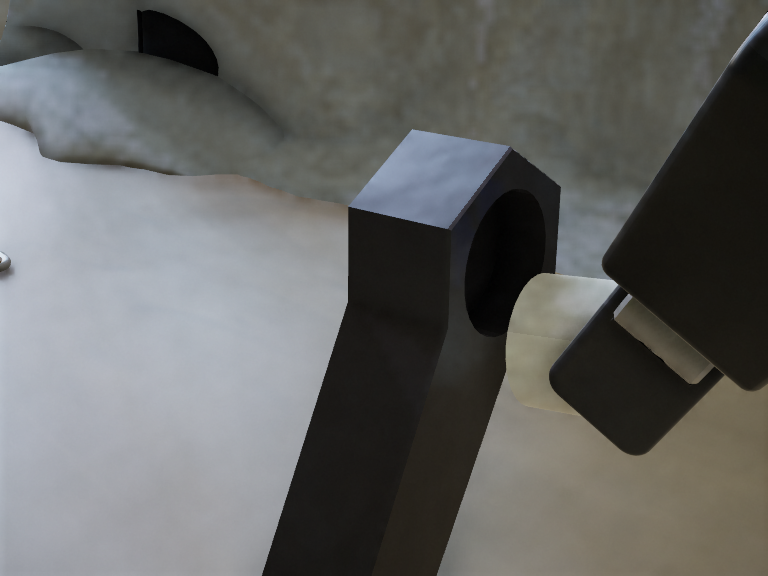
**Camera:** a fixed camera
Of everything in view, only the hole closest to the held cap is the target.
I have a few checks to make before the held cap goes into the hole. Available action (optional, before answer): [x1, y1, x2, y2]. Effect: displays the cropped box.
[340, 90, 750, 500]
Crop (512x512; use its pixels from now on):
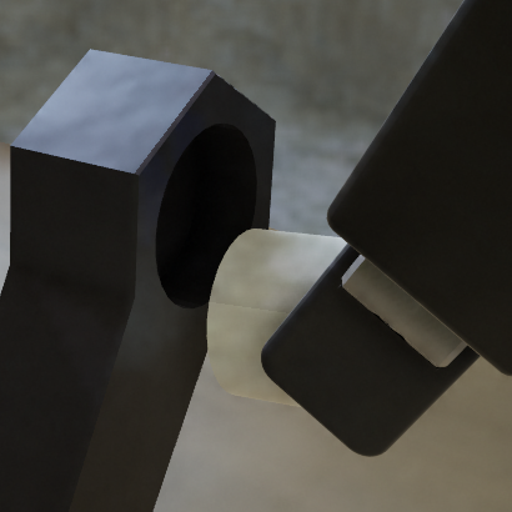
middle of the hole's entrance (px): [208, 216]
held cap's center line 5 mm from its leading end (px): [277, 316]
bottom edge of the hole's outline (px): [184, 308]
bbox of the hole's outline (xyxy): [155, 123, 256, 308]
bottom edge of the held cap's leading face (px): [235, 395]
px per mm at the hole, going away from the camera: 3.1
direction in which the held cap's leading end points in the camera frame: [-0.82, -0.10, 0.57]
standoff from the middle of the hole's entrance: 9.9 mm
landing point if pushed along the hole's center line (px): [194, 296]
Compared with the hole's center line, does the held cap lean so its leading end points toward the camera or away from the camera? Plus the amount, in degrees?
0°
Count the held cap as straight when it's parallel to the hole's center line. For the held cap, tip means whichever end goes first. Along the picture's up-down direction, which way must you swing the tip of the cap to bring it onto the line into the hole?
Upward
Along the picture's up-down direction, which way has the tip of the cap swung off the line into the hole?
Downward
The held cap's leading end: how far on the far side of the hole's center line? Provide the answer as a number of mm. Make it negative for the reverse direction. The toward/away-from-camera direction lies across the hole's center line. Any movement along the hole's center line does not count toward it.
2.0
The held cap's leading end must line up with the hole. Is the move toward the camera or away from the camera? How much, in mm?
toward, 2.0 mm
